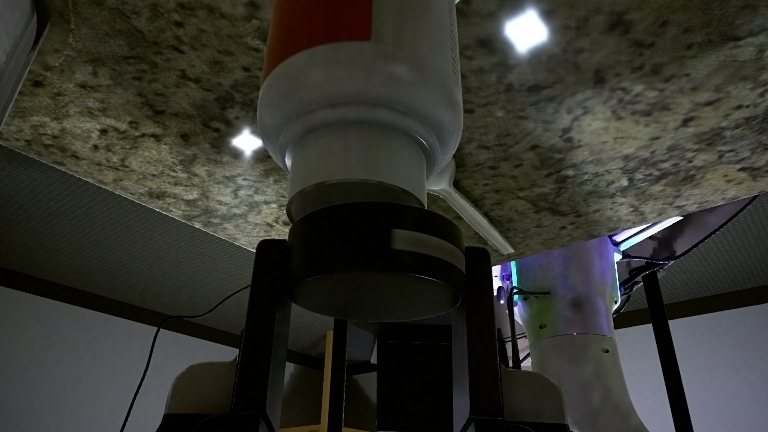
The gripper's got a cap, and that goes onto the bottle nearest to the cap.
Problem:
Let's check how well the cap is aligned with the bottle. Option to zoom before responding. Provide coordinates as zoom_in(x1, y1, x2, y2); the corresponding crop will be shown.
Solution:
zoom_in(240, 40, 550, 350)
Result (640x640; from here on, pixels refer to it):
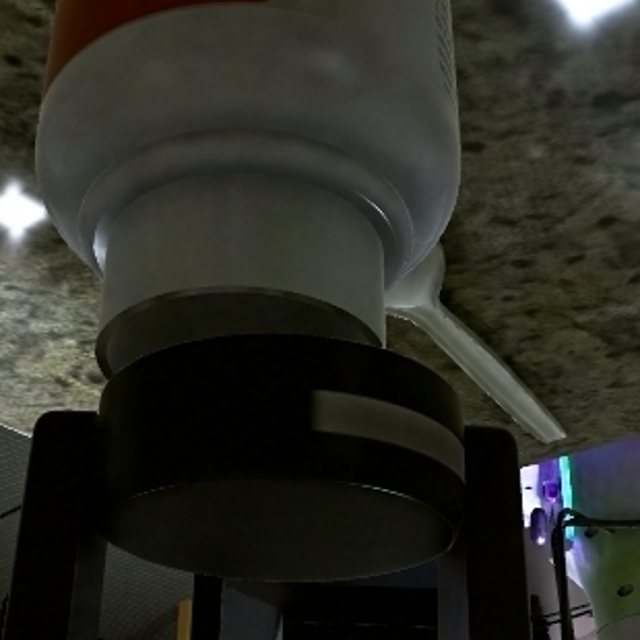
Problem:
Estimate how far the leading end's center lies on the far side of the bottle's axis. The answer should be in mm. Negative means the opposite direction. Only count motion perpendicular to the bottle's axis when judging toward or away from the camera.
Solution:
4
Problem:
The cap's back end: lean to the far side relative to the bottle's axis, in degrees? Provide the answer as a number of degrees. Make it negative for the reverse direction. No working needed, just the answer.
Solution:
3
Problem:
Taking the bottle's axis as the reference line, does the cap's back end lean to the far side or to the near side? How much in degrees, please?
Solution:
3° to the far side
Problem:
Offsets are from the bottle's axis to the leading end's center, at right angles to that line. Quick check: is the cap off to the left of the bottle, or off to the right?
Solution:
It's off to the right.
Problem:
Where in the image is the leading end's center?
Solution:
(281, 412)
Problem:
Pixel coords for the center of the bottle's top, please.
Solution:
(241, 364)
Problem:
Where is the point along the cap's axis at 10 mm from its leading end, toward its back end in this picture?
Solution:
(279, 497)
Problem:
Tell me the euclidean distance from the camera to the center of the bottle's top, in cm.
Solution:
12.2 cm
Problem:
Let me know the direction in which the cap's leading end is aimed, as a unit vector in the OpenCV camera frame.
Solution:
[0.02, -0.90, 0.43]
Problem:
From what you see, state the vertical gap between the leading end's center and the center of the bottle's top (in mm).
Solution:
3
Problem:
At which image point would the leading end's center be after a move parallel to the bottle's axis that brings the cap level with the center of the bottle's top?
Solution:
(282, 384)
